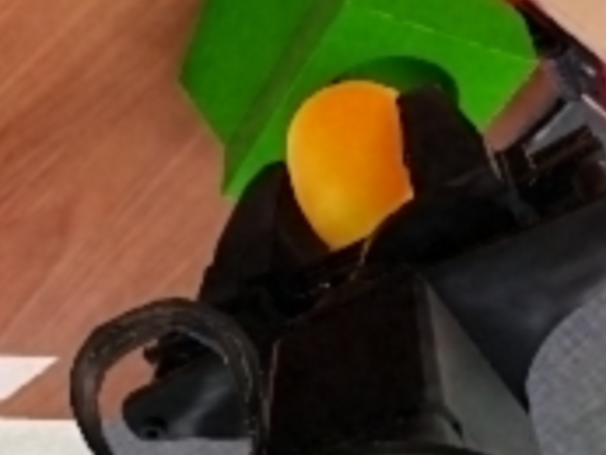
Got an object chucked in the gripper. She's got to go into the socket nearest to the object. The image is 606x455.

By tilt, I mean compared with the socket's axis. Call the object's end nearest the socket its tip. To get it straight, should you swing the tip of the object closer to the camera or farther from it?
closer

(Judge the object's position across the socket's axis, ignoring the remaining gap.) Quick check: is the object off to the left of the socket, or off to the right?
It's off to the left.

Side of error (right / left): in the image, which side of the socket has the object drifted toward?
Left
